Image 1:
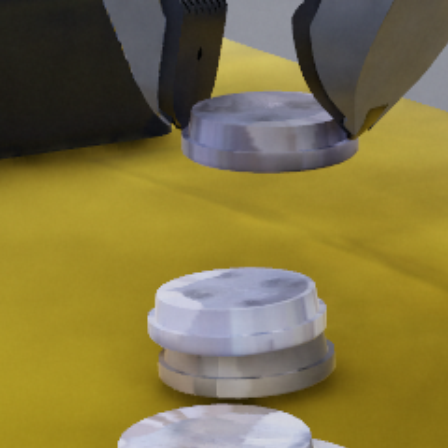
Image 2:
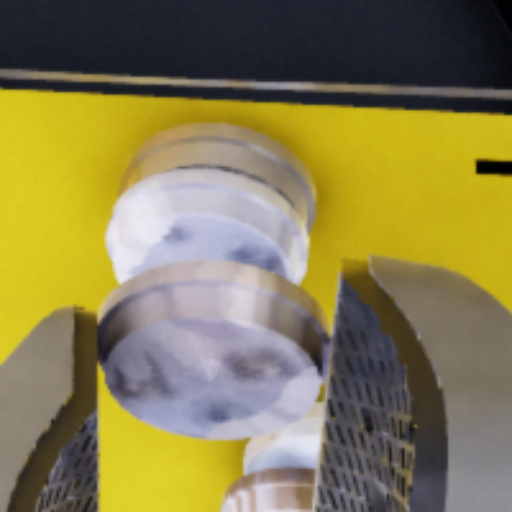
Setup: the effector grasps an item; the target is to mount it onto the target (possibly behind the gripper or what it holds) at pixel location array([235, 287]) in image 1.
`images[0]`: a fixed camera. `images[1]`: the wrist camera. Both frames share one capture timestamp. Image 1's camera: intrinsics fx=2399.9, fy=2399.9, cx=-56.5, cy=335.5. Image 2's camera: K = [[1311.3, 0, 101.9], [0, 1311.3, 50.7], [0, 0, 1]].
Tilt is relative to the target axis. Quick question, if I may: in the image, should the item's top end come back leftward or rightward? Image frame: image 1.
It should come back 3° leftward.
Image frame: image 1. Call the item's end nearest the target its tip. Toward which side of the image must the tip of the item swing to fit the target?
Right
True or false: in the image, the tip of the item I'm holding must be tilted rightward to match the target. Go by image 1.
True
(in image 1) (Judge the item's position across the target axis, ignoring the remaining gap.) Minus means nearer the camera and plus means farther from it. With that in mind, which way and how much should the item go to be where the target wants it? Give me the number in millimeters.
-10.8 mm
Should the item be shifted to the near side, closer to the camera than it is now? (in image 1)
Yes
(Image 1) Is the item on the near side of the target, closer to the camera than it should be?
No
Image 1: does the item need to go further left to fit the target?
yes
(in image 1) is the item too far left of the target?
no
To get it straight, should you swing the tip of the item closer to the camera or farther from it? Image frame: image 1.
closer
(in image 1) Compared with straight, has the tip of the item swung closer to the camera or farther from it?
farther
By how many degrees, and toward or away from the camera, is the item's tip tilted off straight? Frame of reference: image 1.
2 degrees, away from the camera.
